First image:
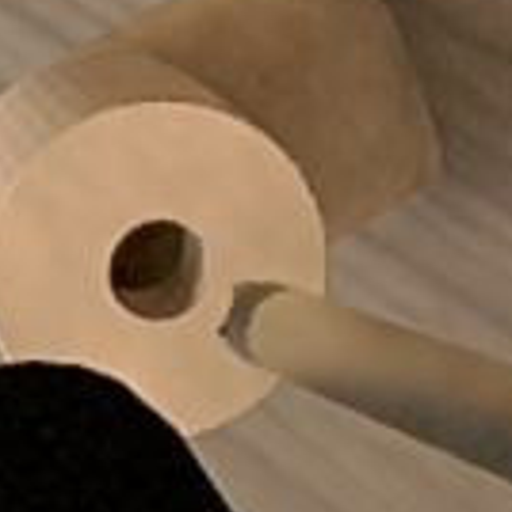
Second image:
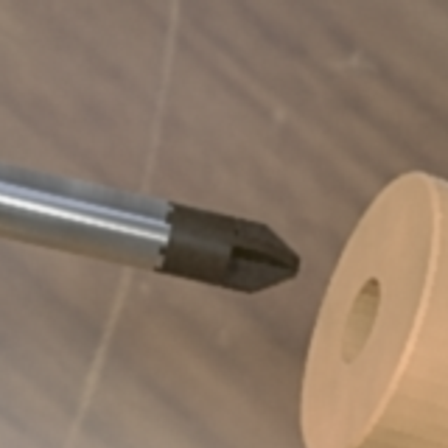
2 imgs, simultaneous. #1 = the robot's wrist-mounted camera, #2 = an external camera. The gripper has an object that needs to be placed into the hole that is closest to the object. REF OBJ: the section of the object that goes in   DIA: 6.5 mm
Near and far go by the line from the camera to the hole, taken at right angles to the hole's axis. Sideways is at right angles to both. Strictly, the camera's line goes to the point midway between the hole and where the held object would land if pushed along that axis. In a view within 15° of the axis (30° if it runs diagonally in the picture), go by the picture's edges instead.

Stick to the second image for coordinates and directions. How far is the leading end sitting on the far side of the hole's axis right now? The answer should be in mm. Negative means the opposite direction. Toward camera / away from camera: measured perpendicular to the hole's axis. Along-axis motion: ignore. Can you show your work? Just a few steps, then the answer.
The second image: leading end at [297, 268], hole at [360, 321]
The first image: leading end at [242, 314], hole at [159, 270]
Let g be the gap along the axis, d the offset away from the second image's camera, and s the offset downward in the second image
s ≈ -2.9 mm
In the second image it looks 7.5 mm out along the axis: 0.95 g + 0.32 d = 7.5
In the first image it looks 2.7 mm across the axis (right is positive): 0.8 d + 0.6 s = 2.7
Solving: g = 6.0 mm, d = 5.6 mm
=> 5.6
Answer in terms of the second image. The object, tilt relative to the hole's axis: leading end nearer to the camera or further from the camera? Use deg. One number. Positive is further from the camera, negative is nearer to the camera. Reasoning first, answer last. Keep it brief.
If it were straight, the object would be seen about 75° from end-on
It's seen about 80° from end-on
Its back end leans 80 - 75 = 5° further from the camera, so its leading end points nearer to the camera
=> -5
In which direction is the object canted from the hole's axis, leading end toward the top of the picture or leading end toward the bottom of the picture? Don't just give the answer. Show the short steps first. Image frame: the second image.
Leading end at [297, 268]
20 mm back along its center line: [97, 222]
If it were straight, that would be at [102, 206]
The difference has a component of 16.5 px toward the bottom of the picture
At about 11.2 px/mm, that's 16.5 / 11.2 = 1.5 mm
Its back end leans asin(1.5 / 20) = 4° that way, so its leading end points toward the top of the picture
=> up
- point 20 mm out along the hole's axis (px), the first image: [199, 317]
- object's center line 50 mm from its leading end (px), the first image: [447, 396]
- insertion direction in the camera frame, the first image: [-0.26, -0.02, 0.96]
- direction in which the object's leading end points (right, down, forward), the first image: [-0.35, 0.05, 0.94]
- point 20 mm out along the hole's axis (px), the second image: [162, 260]
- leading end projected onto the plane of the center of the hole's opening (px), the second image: [353, 285]
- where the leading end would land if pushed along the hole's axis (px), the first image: [229, 300]
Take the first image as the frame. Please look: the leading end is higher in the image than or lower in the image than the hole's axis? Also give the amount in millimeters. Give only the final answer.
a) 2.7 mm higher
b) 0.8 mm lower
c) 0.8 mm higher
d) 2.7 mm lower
d
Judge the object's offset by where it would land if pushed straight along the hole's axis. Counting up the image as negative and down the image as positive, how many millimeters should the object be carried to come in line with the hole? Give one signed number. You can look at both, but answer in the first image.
-2.7 mm
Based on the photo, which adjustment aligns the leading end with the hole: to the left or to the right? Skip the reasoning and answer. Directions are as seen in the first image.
left
